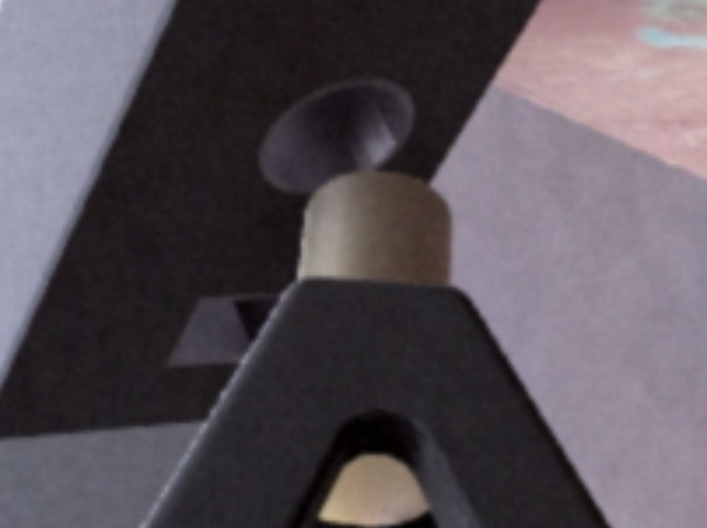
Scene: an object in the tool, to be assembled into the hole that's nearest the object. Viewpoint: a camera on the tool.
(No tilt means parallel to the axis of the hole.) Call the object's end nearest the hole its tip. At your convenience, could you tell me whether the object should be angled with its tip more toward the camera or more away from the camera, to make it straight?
Toward
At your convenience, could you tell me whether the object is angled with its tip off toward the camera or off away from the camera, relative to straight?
Away
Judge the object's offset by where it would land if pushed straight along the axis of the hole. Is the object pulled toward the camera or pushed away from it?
pulled
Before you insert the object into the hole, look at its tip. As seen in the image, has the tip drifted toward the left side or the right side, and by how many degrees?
The right side, 23.6 degrees
